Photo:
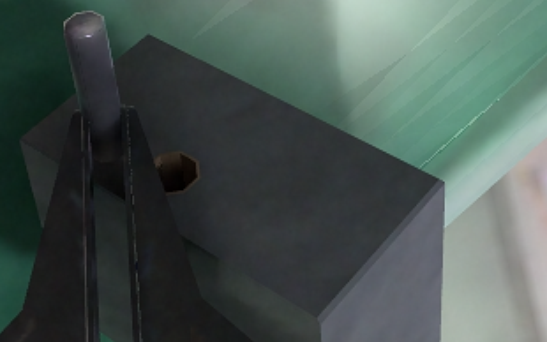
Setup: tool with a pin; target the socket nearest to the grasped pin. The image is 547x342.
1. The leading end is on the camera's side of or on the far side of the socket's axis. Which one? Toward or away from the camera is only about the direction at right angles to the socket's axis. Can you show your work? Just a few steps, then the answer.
Leading end at (109, 149), socket at (171, 172)
Gap along the axis ≈ 4.2 mm
Pushed straight in, it lands at (113, 173)
Its miss has a component of 9.8 px away from the camera
Scale that way ≈ 6.02 px/mm
Offset = 9.8 / 6.02 = 1.6 mm
=> Far side

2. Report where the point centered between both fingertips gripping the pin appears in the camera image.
(104, 100)

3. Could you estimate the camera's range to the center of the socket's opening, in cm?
15.4 cm
